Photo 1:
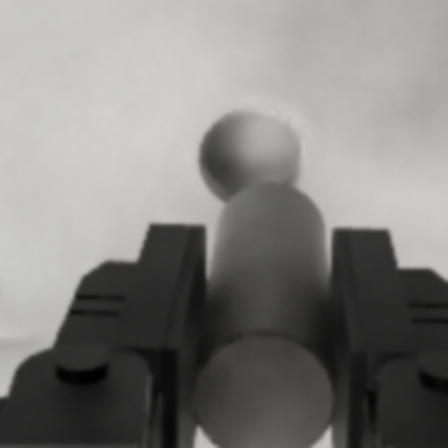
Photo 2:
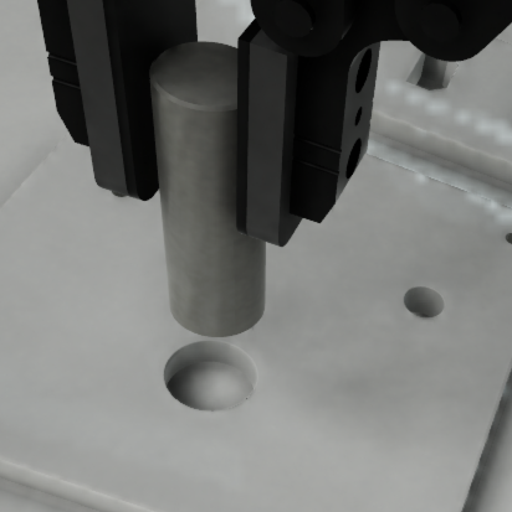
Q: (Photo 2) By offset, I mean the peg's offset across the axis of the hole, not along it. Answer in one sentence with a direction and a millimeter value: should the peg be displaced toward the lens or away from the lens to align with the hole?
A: It should be displaced 3.4 mm away from the lens.

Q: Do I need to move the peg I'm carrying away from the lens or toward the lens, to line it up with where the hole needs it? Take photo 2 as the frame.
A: I need to move it away from the lens.

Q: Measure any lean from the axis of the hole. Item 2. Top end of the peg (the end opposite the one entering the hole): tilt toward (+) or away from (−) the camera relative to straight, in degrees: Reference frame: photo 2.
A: -2.0°

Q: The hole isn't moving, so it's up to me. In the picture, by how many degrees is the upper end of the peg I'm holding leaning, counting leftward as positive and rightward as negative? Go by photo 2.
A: 3.0°

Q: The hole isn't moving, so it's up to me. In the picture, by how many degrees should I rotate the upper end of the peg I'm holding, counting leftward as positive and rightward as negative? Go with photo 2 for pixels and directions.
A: -3.0°

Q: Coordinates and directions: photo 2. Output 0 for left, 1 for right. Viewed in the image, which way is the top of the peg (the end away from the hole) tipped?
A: 0

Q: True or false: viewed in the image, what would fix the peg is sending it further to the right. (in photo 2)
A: False
